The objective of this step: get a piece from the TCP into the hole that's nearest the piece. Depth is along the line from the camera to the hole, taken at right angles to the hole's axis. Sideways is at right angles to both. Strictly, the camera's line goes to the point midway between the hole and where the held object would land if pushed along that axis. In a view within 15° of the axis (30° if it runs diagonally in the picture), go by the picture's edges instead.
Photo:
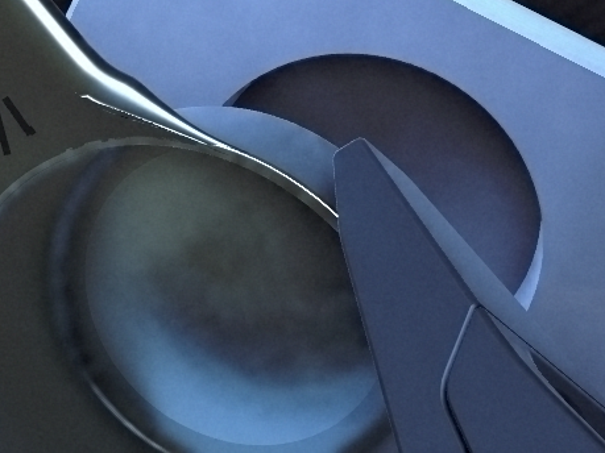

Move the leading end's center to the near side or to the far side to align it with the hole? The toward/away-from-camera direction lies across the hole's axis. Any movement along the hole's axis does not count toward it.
near side
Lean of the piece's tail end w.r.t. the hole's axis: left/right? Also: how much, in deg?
left, 1°
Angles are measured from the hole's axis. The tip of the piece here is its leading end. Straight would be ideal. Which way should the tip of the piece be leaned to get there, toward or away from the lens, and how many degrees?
Away from the lens, 4°
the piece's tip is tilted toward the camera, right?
yes
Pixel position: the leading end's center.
(231, 296)
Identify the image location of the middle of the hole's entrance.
(350, 231)
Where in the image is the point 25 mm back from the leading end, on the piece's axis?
(167, 380)
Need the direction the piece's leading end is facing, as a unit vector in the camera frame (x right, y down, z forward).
[0.39, -0.21, 0.90]
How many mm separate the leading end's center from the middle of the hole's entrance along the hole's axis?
32.2 mm
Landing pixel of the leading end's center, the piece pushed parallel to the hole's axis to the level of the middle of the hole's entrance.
(279, 229)
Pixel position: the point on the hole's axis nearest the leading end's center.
(315, 300)
